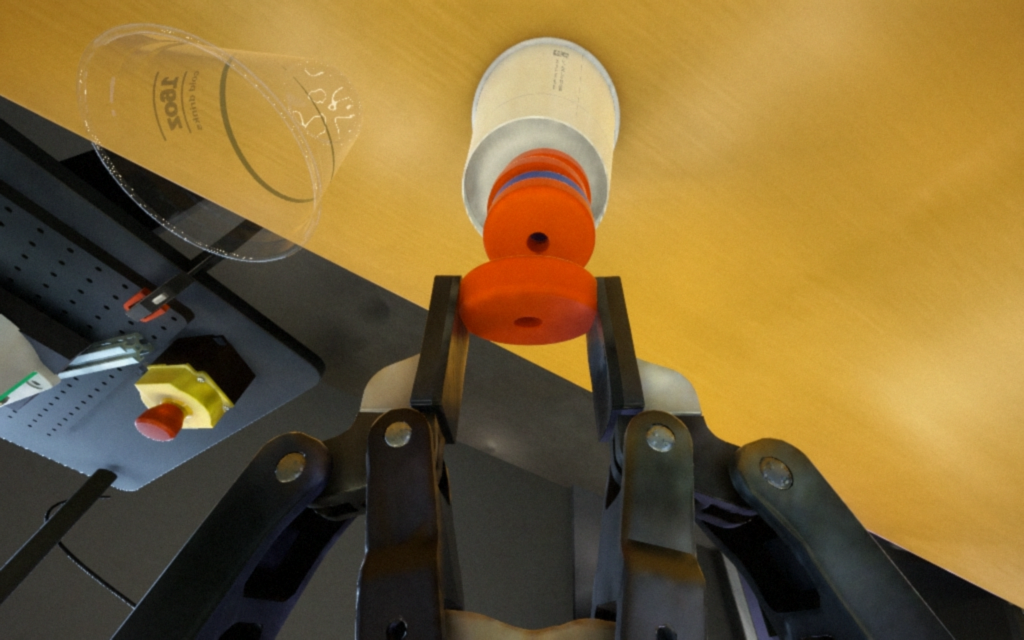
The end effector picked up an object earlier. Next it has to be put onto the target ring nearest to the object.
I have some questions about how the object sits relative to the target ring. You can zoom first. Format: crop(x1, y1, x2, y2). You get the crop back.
crop(380, 70, 670, 360)
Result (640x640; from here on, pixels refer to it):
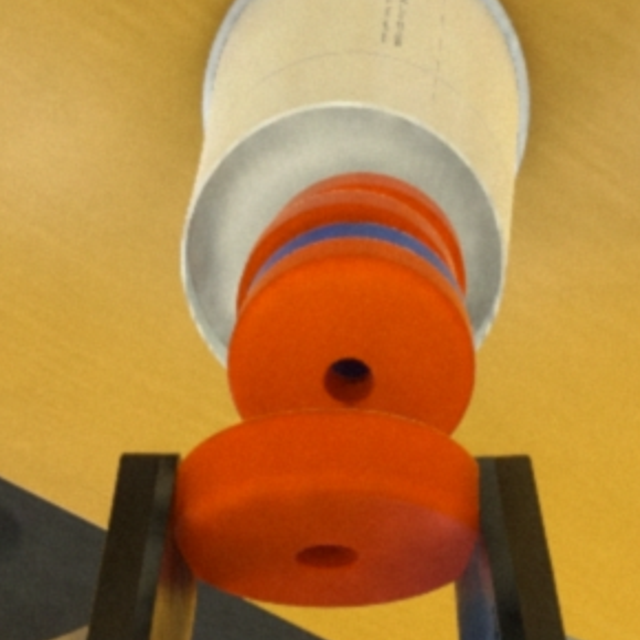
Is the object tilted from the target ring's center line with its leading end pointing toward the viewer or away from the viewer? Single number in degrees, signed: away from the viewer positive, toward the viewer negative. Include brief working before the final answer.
Leading end at (327, 484)
10 mm back along its center line: (327, 559)
If it were straight, that would be at (321, 534)
The difference has a component of 30.5 px away from the viewer
At about 6.68 px/mm, that's 30.5 / 6.68 = 4.6 mm
Its back end leans asin(4.6 / 10) = 27° that way, so its leading end points toward the viewer
=> -27
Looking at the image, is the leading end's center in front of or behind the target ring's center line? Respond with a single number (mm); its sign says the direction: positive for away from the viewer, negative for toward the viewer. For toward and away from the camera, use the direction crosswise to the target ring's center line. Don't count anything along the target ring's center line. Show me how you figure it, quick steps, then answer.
Leading end at (327, 484), target ring at (348, 381)
Gap along the axis ≈ 29.8 mm
Pushed straight on, it lands at (341, 369)
Its miss has a component of 11.2 px toward the viewer
Scale that way ≈ 6.03 px/mm
Offset = 11.2 / 6.03 = 1.9 mm
=> -1.9
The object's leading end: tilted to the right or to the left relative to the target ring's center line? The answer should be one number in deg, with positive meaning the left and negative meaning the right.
+6
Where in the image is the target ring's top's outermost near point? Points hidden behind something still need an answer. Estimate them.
(362, 260)
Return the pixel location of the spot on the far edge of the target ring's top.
(337, 483)
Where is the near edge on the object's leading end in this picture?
(345, 401)
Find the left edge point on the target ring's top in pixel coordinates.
(225, 369)
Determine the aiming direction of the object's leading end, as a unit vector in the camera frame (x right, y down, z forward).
[0.02, -0.92, 0.40]
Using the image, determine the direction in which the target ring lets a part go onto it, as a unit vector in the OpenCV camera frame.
[0.10, -0.63, 0.77]
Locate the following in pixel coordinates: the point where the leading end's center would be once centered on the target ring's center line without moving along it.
(336, 498)
